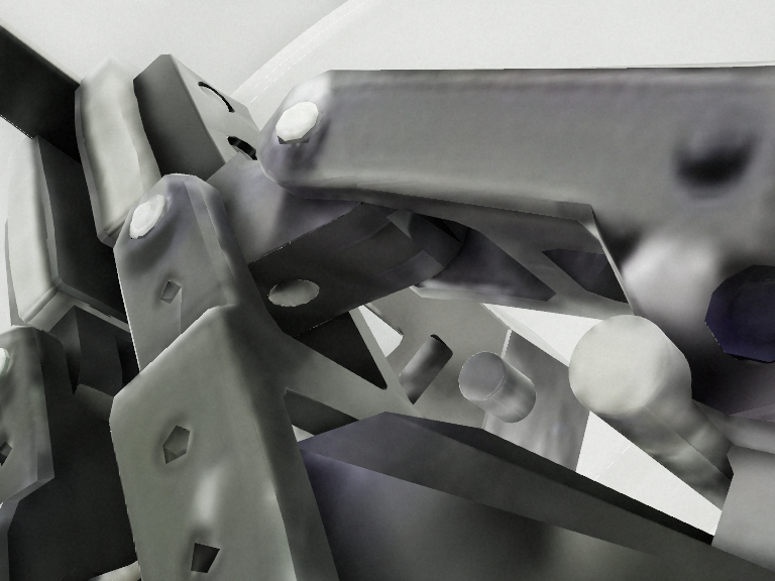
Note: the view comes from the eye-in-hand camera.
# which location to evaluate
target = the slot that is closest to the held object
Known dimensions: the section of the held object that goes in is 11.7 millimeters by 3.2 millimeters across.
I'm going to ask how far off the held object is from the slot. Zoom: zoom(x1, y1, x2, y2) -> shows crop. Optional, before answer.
zoom(300, 280, 480, 460)
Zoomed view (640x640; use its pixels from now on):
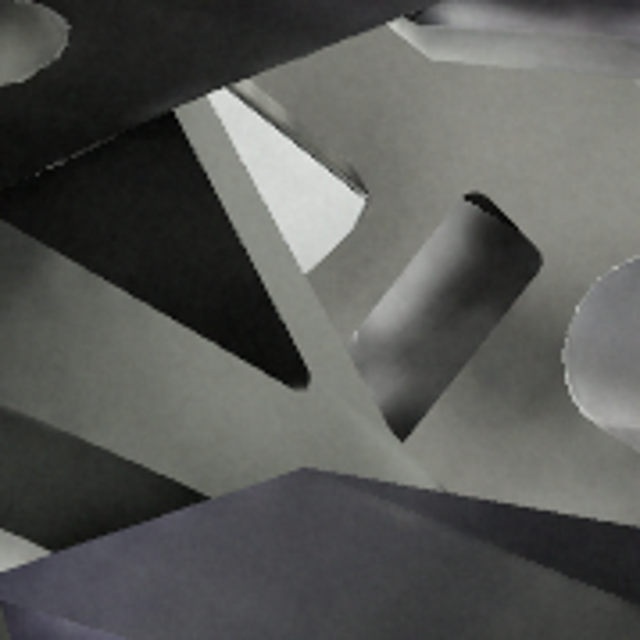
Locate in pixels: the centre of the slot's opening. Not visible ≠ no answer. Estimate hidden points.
(418, 336)
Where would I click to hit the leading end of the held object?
(298, 255)
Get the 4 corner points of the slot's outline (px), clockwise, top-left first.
(473, 182), (548, 259), (362, 495), (294, 410)
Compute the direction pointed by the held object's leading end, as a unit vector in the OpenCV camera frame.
[0.61, 0.50, 0.61]
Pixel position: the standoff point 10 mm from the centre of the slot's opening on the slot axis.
(300, 274)
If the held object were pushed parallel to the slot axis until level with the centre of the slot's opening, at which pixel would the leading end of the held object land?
(374, 295)
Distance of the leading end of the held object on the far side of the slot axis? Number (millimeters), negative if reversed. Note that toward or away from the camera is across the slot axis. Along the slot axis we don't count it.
4.5
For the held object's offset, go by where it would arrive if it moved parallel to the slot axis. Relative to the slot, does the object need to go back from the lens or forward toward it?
Forward toward the lens, 4.5 mm.
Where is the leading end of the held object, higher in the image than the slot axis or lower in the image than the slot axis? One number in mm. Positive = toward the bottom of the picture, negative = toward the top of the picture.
-0.9
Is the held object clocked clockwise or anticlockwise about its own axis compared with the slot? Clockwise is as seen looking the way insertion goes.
Clockwise
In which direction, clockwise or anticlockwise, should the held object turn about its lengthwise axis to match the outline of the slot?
Anticlockwise
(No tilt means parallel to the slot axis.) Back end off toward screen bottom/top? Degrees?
Toward screen top, 7°
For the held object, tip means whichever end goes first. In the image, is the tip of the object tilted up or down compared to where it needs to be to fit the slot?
down
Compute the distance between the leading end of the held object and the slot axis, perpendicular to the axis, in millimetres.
4.6 mm
